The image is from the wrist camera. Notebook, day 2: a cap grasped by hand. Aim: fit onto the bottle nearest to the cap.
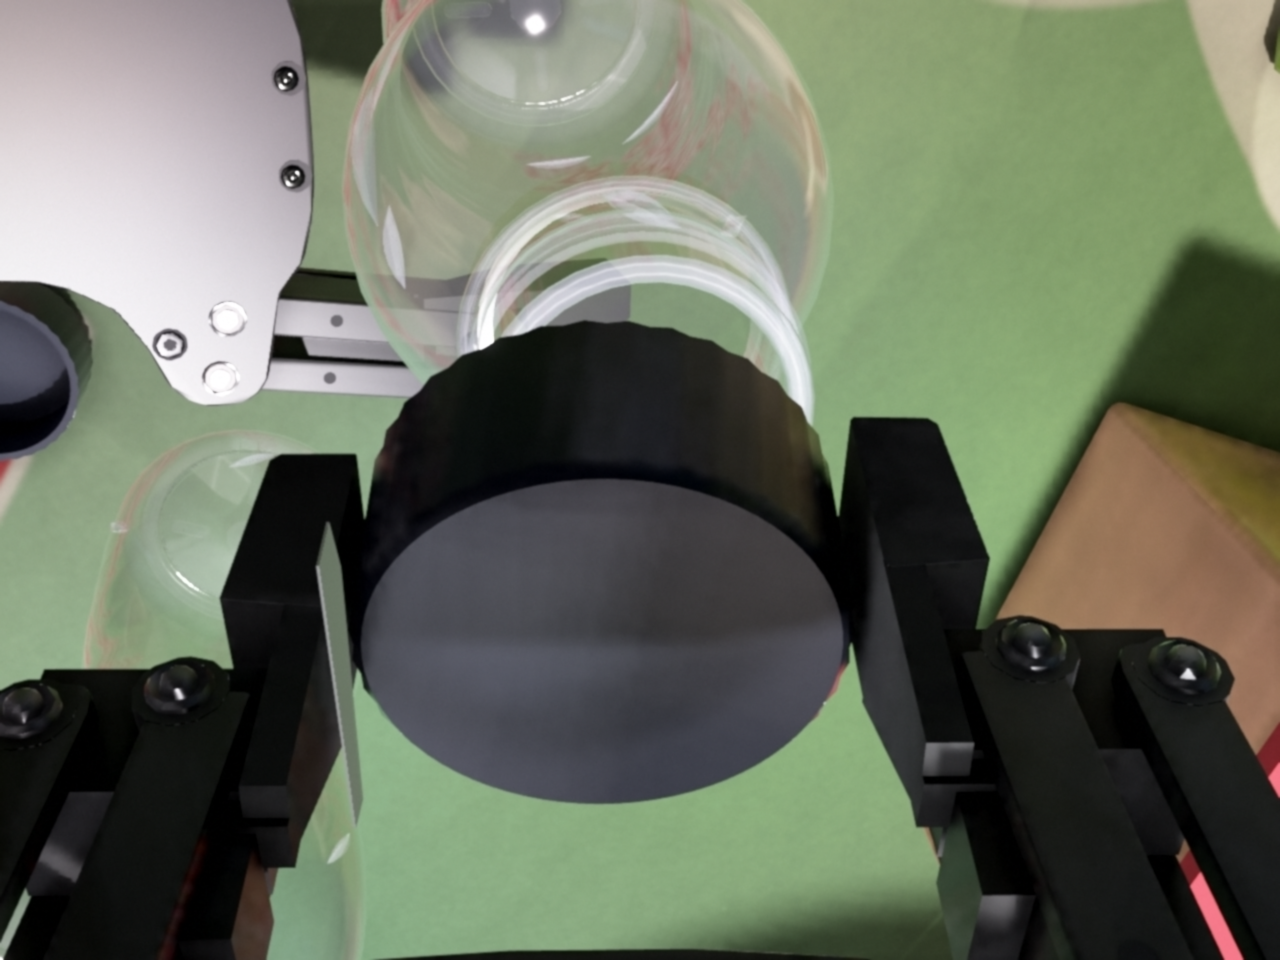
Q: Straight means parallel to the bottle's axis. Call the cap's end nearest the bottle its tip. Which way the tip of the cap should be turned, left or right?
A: It should be turned to the left.
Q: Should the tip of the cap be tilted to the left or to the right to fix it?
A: The tip should be tilted to the left.
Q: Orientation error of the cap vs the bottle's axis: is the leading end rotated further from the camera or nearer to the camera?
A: nearer
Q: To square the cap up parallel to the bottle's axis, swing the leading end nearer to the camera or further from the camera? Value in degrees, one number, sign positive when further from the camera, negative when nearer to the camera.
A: +12
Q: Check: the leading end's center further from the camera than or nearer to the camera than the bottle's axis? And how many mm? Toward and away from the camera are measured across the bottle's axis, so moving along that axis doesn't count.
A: nearer, 1.4 mm
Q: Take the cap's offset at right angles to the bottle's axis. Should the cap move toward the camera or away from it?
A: away
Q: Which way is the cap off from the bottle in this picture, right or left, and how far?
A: Left, 6.2 mm
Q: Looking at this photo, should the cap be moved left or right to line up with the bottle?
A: It should be moved right.
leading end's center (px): (601, 507)
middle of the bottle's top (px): (649, 422)
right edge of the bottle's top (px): (815, 380)
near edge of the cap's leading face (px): (544, 324)
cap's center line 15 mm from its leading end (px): (602, 632)
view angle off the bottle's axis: 27°
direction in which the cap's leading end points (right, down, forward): [-0.02, -0.66, 0.75]
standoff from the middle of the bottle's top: 16.2 mm
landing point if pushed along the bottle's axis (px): (584, 425)
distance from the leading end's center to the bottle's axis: 6.4 mm
